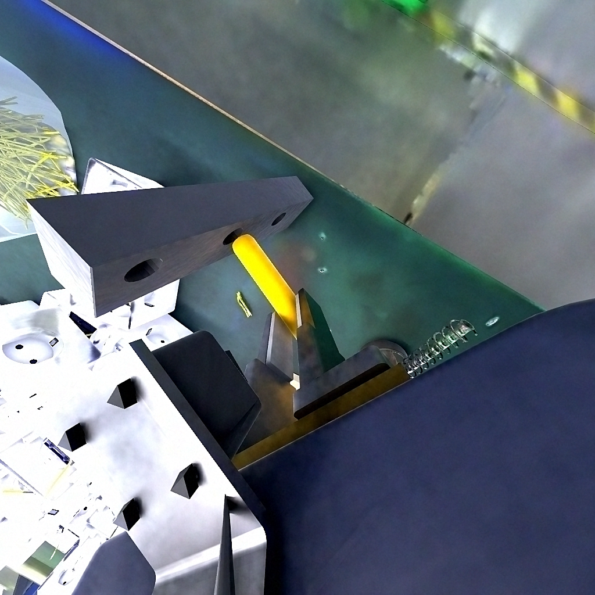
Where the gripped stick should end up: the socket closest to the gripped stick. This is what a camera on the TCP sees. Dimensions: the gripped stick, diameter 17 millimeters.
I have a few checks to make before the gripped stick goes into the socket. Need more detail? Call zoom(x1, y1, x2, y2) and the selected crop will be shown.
zoom(200, 200, 330, 330)
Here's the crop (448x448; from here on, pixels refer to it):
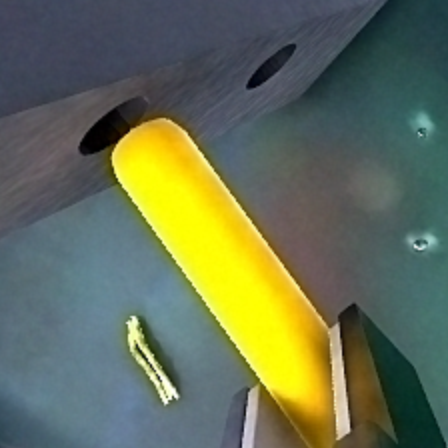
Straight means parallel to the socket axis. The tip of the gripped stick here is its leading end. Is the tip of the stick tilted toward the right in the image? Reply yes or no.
yes
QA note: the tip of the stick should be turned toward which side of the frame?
Left
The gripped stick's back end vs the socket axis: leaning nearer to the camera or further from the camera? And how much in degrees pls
11 deg nearer
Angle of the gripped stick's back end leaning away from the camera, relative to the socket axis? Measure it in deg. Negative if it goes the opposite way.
-11
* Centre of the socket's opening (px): (114, 126)
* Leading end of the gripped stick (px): (143, 143)
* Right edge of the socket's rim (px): (148, 98)
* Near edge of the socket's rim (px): (104, 115)
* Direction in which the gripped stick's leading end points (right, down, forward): [-0.59, -0.80, 0.09]
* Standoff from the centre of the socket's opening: 6 mm
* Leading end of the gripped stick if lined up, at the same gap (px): (134, 150)
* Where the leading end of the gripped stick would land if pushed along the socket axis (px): (123, 119)
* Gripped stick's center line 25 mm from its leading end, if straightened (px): (222, 237)
